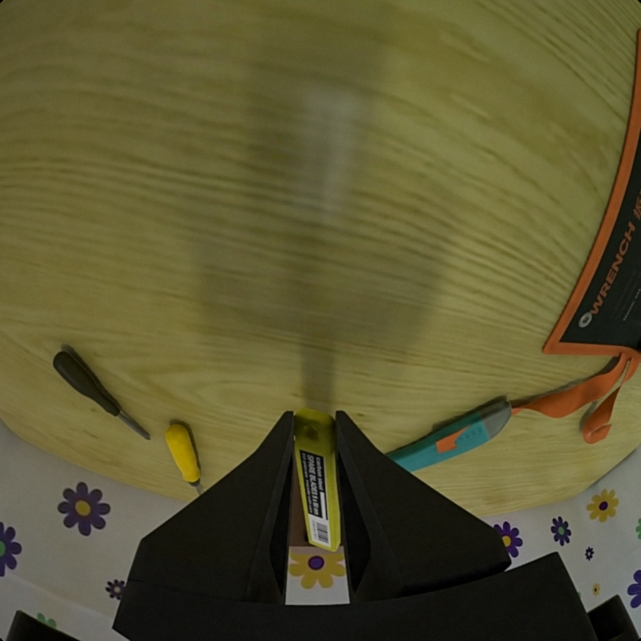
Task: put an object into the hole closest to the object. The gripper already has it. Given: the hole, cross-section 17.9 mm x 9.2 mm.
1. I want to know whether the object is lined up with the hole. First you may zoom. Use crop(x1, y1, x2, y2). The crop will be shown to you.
crop(280, 490, 380, 590)
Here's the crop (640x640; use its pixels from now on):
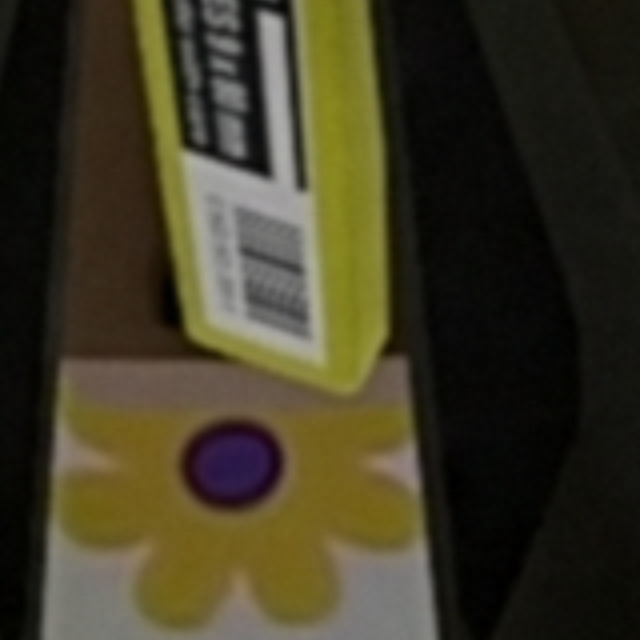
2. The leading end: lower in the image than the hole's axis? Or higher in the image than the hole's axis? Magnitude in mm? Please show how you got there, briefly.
Leading end at (287, 338), hole at (245, 282)
Gap along the axis ≈ 3.8 mm
Pushed straight in, it lands at (288, 346)
Its miss has a component of 64.5 px toward the bottom of the picture
Scale that way ≈ 9.68 px/mm
Offset = 64.5 / 9.68 = 6.7 mm
Final answer: 6.7 mm lower
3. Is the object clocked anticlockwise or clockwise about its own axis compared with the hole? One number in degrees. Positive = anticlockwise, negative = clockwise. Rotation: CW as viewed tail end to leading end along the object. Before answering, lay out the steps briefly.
Across its leading end, its midline runs from (203, 307) to (373, 368)
Matched to the hole, that would run from (194, 339) to (380, 335)
So it's rolled about 25° clockwise
Final answer: -25
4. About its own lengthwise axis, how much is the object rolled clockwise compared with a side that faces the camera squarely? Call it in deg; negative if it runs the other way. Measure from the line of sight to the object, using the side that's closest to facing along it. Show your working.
Across its leading end, its midline runs from (203, 307) to (373, 368)
Square to the camera, that would run from (194, 345) to (380, 329)
So it's rolled about 29° clockwise
Final answer: 29
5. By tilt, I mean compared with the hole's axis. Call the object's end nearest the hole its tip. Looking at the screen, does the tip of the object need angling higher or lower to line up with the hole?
Higher
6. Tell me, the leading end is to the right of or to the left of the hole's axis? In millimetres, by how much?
4.0 mm right
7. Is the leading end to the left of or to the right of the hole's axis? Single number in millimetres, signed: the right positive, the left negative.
4.0
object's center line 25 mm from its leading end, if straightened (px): (281, 274)
